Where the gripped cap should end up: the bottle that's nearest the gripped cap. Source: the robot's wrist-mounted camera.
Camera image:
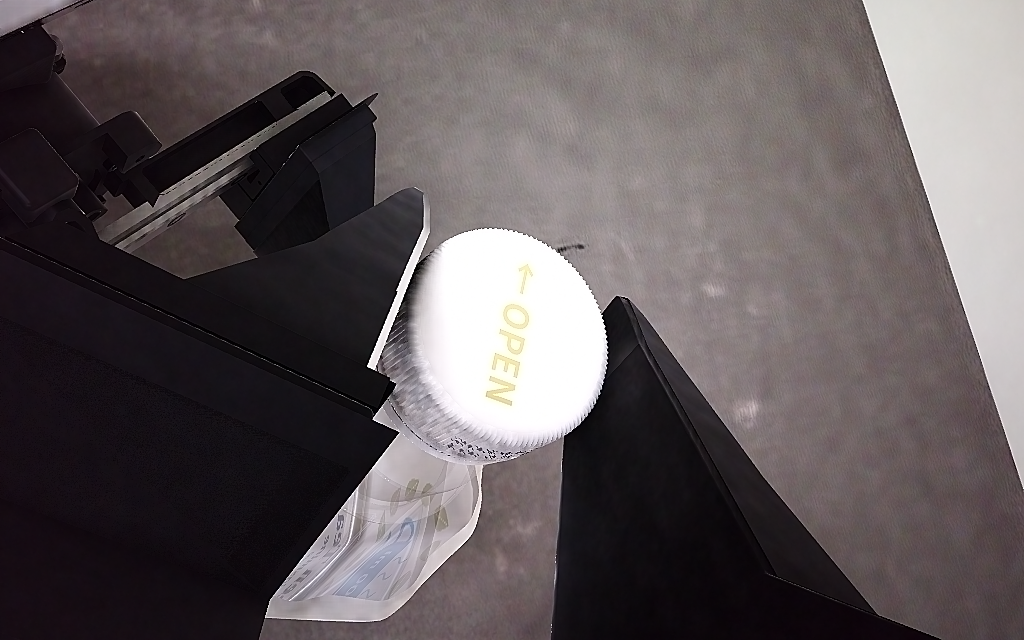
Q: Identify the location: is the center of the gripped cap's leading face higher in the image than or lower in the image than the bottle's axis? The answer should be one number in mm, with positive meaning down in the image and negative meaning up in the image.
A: -3.8
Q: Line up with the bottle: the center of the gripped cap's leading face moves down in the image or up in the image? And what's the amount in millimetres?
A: Down, 3.8 mm
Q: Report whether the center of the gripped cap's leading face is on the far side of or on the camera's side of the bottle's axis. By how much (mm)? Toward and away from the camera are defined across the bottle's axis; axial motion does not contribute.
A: Far side, 6.0 mm
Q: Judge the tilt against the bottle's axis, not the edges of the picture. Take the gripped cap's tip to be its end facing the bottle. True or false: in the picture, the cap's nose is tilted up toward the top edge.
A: False
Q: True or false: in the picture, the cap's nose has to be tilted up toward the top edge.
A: True
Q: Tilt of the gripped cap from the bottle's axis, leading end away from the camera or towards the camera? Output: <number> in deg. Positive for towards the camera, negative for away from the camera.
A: 0
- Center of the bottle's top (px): (428, 408)
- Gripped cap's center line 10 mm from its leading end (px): (497, 342)
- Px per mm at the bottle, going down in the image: 6.9
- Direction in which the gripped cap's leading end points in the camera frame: [-0.46, 0.30, 0.84]
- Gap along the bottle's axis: 5.5 mm
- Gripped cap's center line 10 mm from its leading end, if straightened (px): (499, 345)
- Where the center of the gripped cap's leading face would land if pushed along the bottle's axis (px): (450, 369)
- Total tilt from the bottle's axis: 3 degrees
